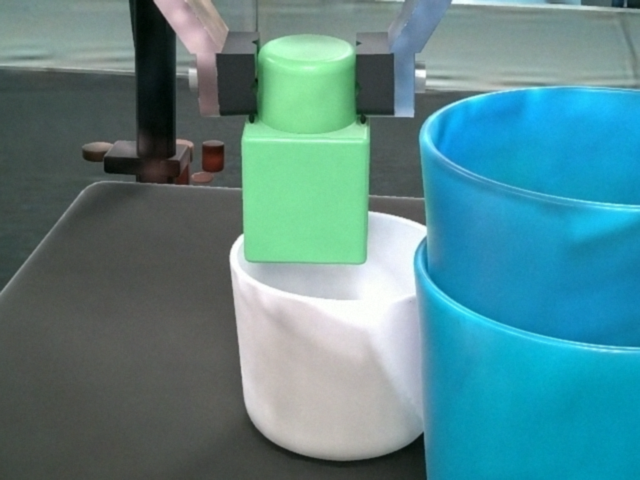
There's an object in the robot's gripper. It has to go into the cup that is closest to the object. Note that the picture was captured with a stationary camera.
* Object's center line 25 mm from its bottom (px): (308, 151)

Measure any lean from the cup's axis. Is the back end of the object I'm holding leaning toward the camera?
Yes.

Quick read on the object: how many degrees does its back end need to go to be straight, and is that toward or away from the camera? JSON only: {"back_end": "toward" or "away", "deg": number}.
{"back_end": "away", "deg": 4.5}
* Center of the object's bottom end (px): (307, 237)
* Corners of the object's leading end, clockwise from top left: (253, 210), (367, 213), (366, 267), (243, 264)

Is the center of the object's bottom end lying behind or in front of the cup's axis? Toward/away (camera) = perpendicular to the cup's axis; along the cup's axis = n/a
In front
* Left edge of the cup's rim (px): (236, 252)
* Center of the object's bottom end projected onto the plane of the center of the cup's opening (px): (307, 265)
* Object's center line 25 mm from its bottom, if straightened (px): (309, 148)
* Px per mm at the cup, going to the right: 3.6

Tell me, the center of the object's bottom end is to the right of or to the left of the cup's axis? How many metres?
0.010 m left

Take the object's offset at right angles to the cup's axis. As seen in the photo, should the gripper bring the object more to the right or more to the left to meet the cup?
It should bring it more to the right.
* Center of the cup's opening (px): (345, 254)
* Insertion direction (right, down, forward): [-0.02, 0.92, 0.39]
